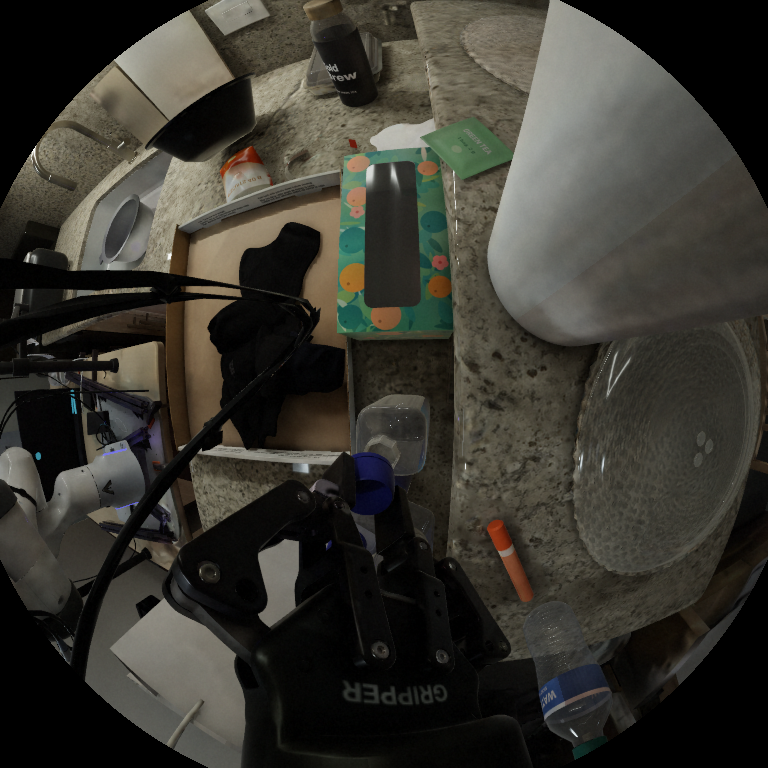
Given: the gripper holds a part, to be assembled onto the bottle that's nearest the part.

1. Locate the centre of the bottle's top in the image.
(379, 458)

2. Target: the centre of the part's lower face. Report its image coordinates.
(366, 474)

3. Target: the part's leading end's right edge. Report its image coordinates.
(393, 471)

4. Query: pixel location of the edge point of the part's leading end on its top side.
(366, 451)

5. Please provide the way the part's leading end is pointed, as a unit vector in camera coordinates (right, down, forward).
[-0.09, -0.32, 0.94]

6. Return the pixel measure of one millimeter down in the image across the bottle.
1.4

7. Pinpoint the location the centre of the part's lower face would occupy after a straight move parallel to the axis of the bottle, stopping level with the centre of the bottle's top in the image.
(378, 455)

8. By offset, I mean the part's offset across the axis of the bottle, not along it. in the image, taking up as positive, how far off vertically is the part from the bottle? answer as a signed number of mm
+2.1 mm

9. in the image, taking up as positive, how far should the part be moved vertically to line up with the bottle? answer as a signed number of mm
-2.1 mm

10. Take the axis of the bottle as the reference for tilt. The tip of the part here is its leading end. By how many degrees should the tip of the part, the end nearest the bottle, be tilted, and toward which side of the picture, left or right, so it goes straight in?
15.1° to the right

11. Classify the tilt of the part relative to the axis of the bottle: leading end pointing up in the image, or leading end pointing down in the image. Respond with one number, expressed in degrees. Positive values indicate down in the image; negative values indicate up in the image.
-15.7

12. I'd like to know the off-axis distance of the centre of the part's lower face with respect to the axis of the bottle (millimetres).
2.1
